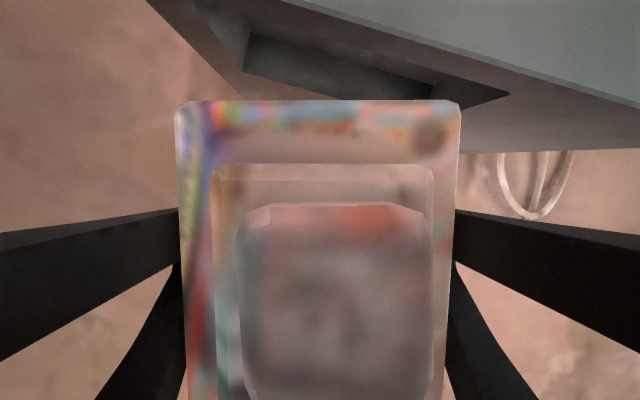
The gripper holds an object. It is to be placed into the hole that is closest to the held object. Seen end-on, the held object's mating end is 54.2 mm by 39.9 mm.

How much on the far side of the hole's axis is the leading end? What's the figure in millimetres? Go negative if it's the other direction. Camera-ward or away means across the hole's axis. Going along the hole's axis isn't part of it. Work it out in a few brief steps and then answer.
Leading end at [316, 115], hole at [343, 79]
Gap along the axis ≈ 8.7 mm
Pushed straight in, it lands at [325, 79]
Its miss has a component of 4.7 px farther from the camera
Scale that way ≈ 1.15 px/mm
Offset = 4.7 / 1.15 = 4.1 mm
Final answer: 4.1

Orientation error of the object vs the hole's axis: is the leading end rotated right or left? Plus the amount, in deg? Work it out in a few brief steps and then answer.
Leading end at [316, 115]
50 mm back along its center line: [320, 307]
If it were straight, that would be at [269, 302]
The difference has a component of 50.6 px right
At about 3.76 px/mm, that's 50.6 / 3.76 = 13.5 mm
Its rear end leans asin(13.5 / 50) = 16° that way, so its leading end points left
Final answer: left, 16°

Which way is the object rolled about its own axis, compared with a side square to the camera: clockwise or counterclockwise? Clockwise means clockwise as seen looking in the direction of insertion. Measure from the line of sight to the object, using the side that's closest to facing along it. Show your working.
Across its leading end, its midline runs from [208, 116] to [422, 113]
Square to the camera, that would run from [209, 116] to [423, 113]
So it's rolled about 2° clockwise
Final answer: clockwise
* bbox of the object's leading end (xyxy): [172, 96, 461, 126]
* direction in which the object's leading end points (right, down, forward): [-0.02, -0.99, -0.12]
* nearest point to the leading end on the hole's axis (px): [333, 116]
